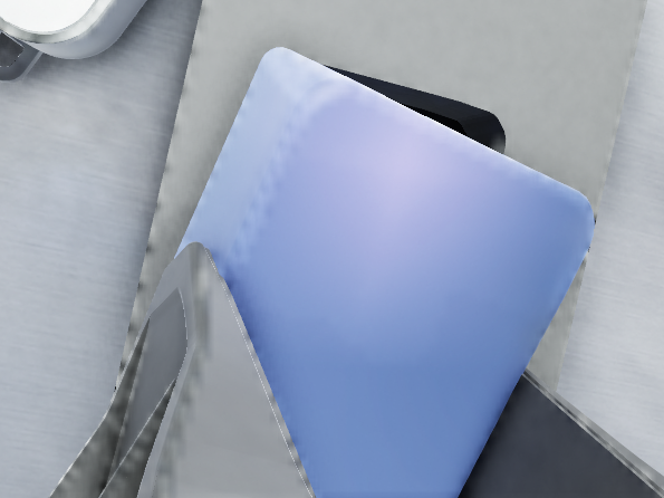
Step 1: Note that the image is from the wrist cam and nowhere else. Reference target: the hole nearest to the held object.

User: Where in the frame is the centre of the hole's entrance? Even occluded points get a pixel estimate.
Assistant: x=353, y=248

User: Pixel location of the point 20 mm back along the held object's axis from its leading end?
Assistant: x=351, y=306

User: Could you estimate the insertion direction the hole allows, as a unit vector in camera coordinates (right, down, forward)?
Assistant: [-0.21, -0.06, 0.98]

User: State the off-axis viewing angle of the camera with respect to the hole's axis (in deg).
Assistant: 15.2

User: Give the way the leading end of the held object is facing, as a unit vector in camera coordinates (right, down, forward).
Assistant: [-0.34, -0.29, 0.89]

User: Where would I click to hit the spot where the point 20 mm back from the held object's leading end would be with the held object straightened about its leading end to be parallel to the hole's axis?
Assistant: x=337, y=281

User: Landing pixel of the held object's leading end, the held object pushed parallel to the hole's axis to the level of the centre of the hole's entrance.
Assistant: x=304, y=262

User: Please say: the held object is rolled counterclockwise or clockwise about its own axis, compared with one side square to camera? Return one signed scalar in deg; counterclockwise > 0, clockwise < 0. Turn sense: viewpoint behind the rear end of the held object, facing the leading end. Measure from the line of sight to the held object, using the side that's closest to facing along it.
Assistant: +23.0

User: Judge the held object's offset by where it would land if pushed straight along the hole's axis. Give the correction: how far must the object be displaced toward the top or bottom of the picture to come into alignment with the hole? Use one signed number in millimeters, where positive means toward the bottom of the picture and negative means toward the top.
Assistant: -2.8 mm

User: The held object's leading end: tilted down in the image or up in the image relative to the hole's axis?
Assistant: up

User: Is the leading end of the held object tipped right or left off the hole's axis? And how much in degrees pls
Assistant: 8.1° left

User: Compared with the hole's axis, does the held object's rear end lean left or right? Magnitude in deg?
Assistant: 8.1° right

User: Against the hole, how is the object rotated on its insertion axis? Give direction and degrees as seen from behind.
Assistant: Clockwise 9.3°

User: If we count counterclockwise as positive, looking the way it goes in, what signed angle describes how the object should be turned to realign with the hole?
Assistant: 9.3°
